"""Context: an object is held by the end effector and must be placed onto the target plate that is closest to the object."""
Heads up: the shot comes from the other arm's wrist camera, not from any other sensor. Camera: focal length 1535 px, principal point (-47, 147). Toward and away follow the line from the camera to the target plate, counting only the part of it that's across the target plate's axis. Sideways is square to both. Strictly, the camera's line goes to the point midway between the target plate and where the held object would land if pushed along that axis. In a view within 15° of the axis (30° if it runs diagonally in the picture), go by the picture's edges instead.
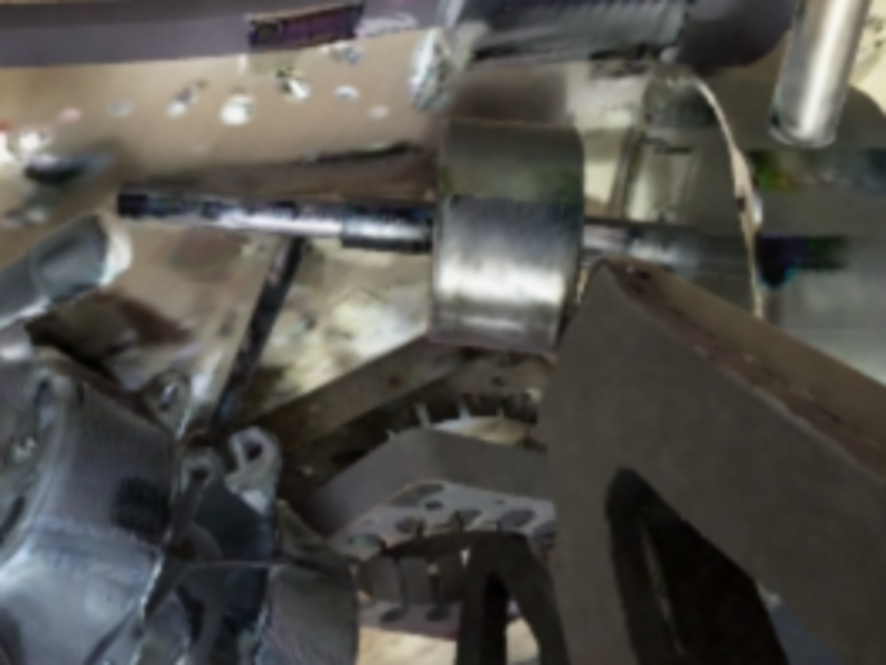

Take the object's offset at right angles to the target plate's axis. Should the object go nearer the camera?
Yes
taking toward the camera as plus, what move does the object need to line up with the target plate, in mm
+3.1 mm
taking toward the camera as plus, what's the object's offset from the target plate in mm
-3.1 mm
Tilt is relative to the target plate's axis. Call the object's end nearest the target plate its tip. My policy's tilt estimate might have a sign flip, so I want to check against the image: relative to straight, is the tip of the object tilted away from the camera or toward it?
The tip is tilted toward the camera.
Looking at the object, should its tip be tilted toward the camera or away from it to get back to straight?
away
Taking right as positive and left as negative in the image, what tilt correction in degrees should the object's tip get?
-3.4°
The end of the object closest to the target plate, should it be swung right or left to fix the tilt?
It should be swung left.
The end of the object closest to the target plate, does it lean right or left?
It leans right.
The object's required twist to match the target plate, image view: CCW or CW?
CW
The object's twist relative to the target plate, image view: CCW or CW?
CCW
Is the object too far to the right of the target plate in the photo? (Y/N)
N
